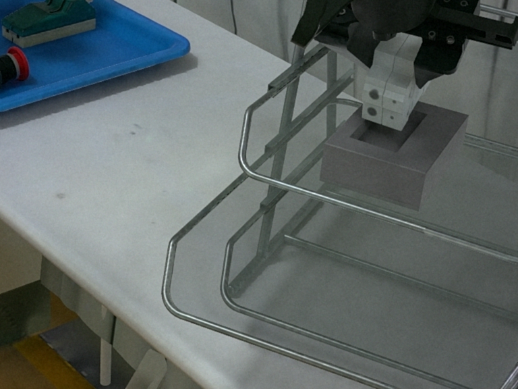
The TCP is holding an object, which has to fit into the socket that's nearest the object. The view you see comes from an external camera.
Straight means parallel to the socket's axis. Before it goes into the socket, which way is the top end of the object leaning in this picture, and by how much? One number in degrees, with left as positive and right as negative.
4°

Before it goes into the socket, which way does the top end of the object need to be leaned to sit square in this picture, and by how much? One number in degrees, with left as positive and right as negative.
-4°

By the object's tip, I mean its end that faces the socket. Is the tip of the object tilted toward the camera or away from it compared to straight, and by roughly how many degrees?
Away from the camera, 14°

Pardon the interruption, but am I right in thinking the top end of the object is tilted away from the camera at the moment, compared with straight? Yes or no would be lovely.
No

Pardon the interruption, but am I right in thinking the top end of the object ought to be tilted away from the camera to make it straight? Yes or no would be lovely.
Yes

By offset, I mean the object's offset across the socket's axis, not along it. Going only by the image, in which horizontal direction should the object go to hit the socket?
Leftward

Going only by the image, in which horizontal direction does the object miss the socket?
Rightward

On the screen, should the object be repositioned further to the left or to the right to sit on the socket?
It should be repositioned further to the left.

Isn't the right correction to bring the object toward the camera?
Yes
